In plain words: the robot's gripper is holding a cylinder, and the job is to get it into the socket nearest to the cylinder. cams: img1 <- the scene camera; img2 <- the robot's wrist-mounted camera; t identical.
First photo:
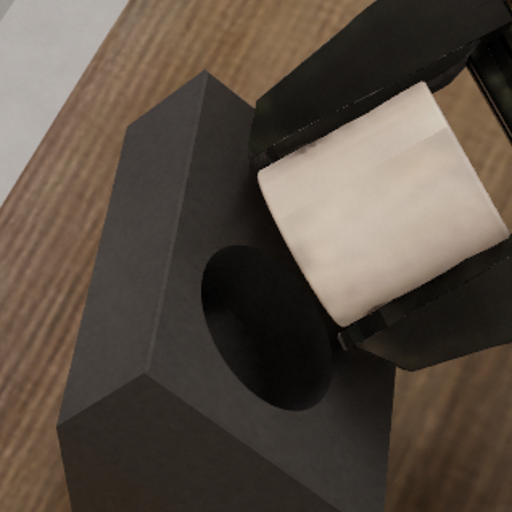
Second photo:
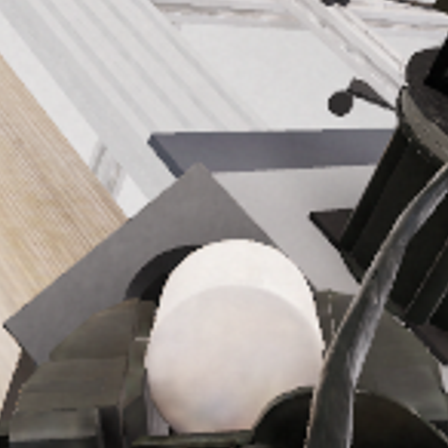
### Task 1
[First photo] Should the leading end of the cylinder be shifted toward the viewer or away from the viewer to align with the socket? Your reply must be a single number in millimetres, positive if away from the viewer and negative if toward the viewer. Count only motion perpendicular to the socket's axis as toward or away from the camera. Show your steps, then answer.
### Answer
Leading end at (299, 250), socket at (268, 326)
Gap along the axis ≈ 11.4 mm
Pushed straight in, it lands at (251, 280)
Its miss has a component of 9.8 px away from the viewer
Scale that way ≈ 3.53 px/mm
Offset = 9.8 / 3.53 = 2.8 mm
Answer: -2.8

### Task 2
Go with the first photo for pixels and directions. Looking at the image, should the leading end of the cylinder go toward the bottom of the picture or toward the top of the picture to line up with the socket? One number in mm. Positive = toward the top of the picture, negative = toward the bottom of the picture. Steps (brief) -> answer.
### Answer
Leading end at (299, 250), socket at (268, 326)
Gap along the axis ≈ 11.4 mm
Pushed straight in, it lands at (251, 280)
Its miss has a component of 48.5 px toward the top of the picture
Scale that way ≈ 6.07 px/mm
Offset = 48.5 / 6.07 = 8.0 mm
Answer: -8.0

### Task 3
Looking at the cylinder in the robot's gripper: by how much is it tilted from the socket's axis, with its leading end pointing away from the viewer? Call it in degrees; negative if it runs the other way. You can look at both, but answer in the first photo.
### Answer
-28
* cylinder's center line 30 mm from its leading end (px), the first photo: (463, 160)
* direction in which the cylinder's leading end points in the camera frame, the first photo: [-0.86, 0.48, 0.16]
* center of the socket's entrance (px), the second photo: (195, 317)
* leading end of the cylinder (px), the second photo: (236, 314)
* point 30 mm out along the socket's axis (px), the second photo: (187, 281)
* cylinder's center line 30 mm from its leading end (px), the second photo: (236, 369)
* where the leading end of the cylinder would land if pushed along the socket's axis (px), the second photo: (237, 326)

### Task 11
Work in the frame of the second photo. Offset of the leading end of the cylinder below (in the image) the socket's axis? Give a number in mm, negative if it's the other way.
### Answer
1.8

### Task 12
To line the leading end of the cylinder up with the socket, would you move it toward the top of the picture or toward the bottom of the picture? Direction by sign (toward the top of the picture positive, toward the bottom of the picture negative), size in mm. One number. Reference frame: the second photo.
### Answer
1.8

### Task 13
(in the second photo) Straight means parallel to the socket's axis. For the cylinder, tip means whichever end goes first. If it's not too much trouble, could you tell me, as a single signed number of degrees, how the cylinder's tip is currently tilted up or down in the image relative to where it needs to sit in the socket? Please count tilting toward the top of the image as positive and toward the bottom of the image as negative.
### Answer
+29°

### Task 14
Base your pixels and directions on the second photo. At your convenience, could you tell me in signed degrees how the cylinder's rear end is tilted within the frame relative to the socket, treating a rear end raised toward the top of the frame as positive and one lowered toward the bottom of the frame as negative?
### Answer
-29°
